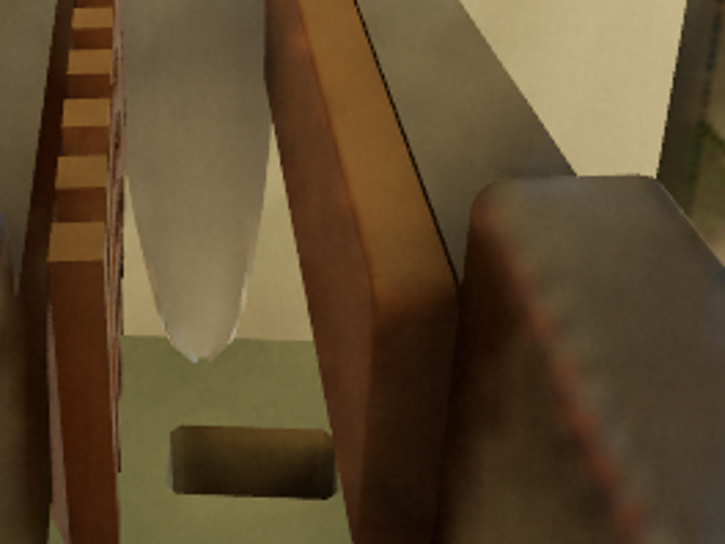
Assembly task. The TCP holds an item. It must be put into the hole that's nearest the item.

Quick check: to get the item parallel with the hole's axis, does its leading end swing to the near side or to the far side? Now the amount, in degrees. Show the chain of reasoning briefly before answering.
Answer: If it were straight, the item would be seen about 44° from end-on
It's seen about 49° from end-on
Its tail end leans 49 - 44 = 5° to the far side, so its leading end points to the near side
Final answer: 5° to the far side
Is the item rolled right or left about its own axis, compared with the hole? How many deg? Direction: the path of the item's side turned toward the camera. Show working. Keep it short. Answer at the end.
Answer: Across its leading end, its midline runs from [172, 352] to [230, 348]
Matched to the hole, that would run from [172, 349] to [230, 350]
So it's rolled about 8° right
Final answer: 8° right
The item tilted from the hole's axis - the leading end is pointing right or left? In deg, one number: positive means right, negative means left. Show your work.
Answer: Leading end at [201, 350]
20 mm back along its center line: [194, 117]
If it were straight, that would be at [195, 130]
The difference has a component of 0.8 px left
At about 14.25 px/mm, that's 0.8 / 14.25 = 0.1 mm
Its tail end leans asin(0.1 / 20) = 0° that way
Final answer: 0
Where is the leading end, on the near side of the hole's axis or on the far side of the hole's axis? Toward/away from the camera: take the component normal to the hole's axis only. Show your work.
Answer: Leading end at [201, 350], hole at [252, 460]
Gap along the axis ≈ 17.9 mm
Pushed straight in, it lands at [206, 514]
Its miss has a component of 53.9 px to the near side
Scale that way ≈ 10.5 px/mm
Offset = 53.9 / 10.5 = 5.1 mm
Final answer: Near side
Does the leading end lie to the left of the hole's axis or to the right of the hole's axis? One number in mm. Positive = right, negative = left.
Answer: -4.0
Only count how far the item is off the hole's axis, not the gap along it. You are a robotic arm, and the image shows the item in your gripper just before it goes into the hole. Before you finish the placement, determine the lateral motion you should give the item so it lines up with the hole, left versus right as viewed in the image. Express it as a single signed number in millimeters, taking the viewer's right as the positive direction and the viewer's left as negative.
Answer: +4.0 mm
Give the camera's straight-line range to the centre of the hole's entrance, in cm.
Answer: 10.8 cm
